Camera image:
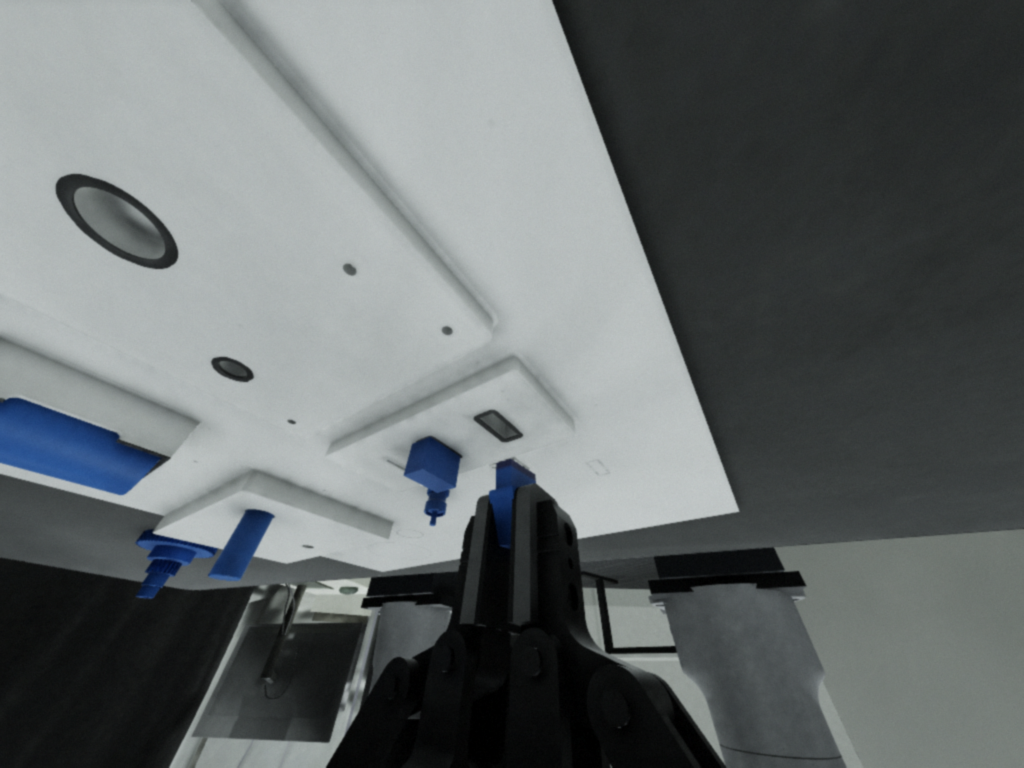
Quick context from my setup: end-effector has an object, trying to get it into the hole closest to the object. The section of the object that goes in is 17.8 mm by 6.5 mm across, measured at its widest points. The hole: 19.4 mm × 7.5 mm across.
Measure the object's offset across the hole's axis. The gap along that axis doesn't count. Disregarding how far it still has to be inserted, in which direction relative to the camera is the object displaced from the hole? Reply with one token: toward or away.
toward
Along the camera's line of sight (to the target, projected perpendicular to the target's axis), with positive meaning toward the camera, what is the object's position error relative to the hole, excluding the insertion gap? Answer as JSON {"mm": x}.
{"mm": 4}
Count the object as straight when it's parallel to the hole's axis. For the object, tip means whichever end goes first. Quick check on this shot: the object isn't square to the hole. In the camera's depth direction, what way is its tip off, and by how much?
Toward the camera, 5°
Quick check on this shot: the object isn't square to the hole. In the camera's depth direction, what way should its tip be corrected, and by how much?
Away from the camera, 5°
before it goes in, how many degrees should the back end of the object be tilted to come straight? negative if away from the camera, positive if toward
+5°
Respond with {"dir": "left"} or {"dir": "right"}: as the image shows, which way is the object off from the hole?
{"dir": "right"}
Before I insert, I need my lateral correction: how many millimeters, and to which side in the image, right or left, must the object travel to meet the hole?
8 mm, left
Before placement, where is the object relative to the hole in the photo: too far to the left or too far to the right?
It's too far to the right.
